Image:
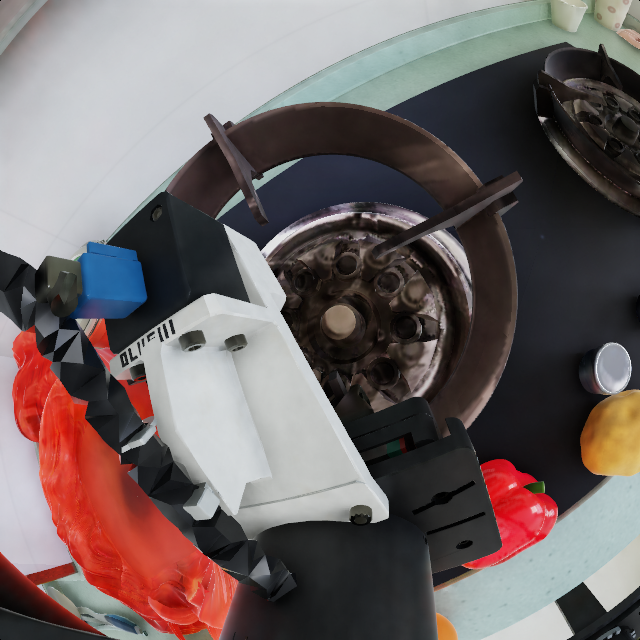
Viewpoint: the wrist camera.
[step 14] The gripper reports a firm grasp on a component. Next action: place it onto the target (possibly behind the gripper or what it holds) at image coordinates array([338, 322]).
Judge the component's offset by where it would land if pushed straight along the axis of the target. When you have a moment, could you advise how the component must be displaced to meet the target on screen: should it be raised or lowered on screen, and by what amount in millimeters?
Lowered, 12 mm
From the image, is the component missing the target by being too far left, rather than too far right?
Yes
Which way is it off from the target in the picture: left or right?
Left
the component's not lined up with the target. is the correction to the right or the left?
to the right
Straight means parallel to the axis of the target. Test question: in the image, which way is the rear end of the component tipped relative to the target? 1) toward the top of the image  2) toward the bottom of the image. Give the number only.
2
